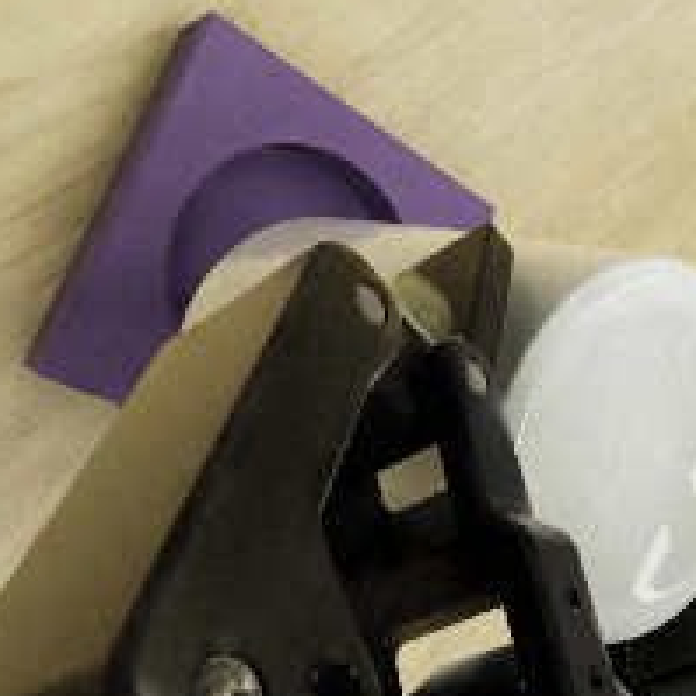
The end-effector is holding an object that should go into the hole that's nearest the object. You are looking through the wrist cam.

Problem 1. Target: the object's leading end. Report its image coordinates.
[326, 368]
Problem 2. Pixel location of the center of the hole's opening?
[300, 278]
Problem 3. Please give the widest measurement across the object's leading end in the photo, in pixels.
298 px
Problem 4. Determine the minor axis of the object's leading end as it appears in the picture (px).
272 px
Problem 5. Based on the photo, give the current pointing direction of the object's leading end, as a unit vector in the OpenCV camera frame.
[-0.64, -0.16, 0.75]
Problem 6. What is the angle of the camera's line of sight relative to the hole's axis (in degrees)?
24 deg
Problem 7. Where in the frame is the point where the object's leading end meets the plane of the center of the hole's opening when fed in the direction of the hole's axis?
[262, 349]
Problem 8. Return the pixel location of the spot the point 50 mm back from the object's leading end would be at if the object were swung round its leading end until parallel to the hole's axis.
[417, 393]
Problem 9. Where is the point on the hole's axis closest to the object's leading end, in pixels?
[368, 285]
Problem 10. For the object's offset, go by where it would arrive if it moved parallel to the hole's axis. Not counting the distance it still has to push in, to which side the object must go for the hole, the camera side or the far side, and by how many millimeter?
To the far side, 8.3 mm.
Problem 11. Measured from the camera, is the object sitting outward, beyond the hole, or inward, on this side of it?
Inward
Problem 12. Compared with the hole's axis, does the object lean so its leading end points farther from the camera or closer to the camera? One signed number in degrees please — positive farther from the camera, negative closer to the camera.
0
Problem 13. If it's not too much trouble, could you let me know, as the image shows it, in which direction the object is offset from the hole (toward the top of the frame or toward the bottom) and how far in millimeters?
Toward the bottom of the frame, 25.7 mm
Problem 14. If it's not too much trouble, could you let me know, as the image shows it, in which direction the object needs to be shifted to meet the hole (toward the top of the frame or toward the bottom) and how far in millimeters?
Toward the top of the frame, 25.7 mm
